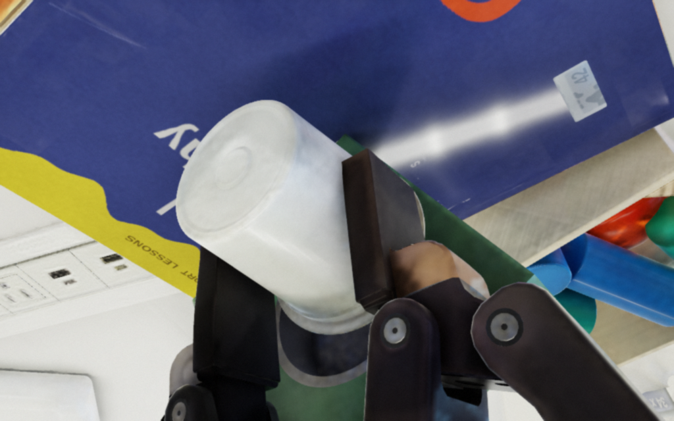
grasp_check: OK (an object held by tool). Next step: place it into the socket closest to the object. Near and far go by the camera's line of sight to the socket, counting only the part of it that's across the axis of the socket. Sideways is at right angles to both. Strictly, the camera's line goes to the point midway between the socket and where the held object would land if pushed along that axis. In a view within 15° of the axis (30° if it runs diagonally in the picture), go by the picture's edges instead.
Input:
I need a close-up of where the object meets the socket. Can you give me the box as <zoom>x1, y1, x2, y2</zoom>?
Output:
<zoom>140, 21, 540, 421</zoom>
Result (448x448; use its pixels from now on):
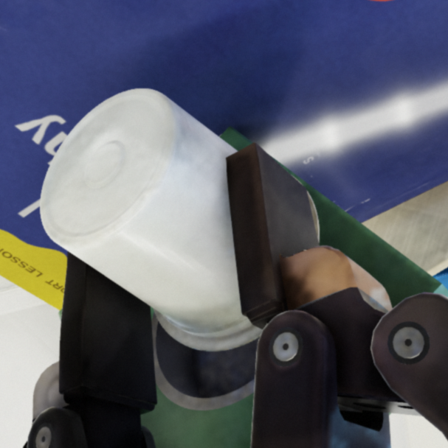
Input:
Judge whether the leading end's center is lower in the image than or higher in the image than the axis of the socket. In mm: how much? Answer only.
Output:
Higher, 10.9 mm
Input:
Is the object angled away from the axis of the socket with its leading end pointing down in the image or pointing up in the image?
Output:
Up
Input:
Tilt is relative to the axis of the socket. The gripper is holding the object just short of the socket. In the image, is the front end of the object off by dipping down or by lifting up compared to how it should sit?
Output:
up
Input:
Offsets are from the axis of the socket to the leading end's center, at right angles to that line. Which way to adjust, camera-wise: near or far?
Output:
Far.
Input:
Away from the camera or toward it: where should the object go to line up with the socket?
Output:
Away from it
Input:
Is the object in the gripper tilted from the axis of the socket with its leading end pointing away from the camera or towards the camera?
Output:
Away
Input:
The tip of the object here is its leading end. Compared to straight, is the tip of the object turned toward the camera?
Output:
No
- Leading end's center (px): [228, 252]
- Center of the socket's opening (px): [226, 304]
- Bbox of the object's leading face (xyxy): [150, 165, 319, 351]
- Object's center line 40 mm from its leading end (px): [121, 175]
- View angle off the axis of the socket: 49.3 degrees
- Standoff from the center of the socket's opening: 13.4 mm
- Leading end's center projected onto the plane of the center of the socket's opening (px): [259, 277]
